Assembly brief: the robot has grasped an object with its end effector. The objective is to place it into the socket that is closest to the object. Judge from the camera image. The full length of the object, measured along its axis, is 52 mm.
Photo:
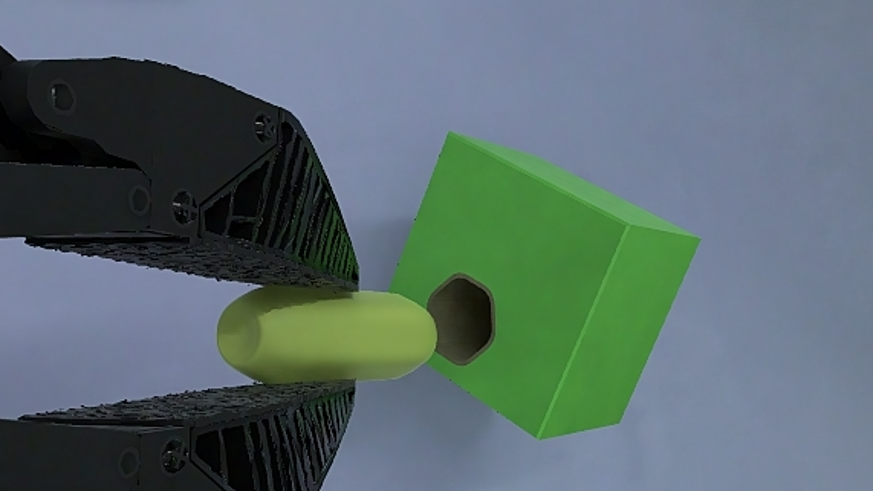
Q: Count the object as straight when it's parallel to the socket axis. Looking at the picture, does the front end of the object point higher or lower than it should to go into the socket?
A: lower

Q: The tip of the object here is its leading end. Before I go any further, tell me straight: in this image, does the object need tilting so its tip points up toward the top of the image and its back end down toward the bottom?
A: Yes

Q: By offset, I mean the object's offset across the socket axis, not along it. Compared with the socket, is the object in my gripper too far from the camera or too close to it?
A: It's too close to the camera.

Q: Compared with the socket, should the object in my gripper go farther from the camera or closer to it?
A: It should go farther from the camera.

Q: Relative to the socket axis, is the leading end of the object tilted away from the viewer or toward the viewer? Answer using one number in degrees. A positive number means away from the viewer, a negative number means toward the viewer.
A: +2.8

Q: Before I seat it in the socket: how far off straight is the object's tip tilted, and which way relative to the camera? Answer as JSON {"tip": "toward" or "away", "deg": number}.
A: {"tip": "away", "deg": 2.8}
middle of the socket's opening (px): (460, 319)
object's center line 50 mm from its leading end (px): (248, 333)
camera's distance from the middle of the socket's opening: 25.5 cm
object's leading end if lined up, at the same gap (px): (394, 319)
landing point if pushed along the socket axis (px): (481, 335)
